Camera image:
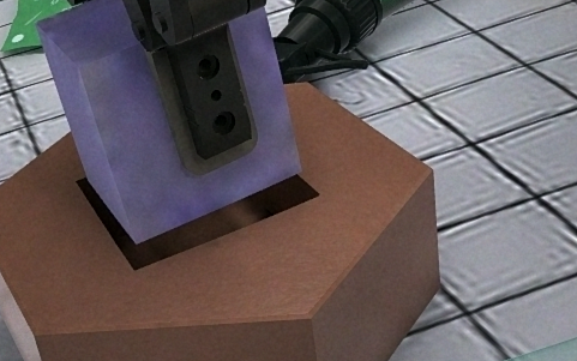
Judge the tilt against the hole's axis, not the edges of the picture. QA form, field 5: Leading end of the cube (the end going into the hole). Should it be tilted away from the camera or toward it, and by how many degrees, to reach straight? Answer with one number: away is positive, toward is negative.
5°
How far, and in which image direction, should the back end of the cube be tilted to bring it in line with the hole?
4° to the right
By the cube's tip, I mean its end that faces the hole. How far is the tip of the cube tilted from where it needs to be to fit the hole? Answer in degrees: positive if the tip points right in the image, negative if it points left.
+4°
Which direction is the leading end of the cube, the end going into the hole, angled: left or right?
right
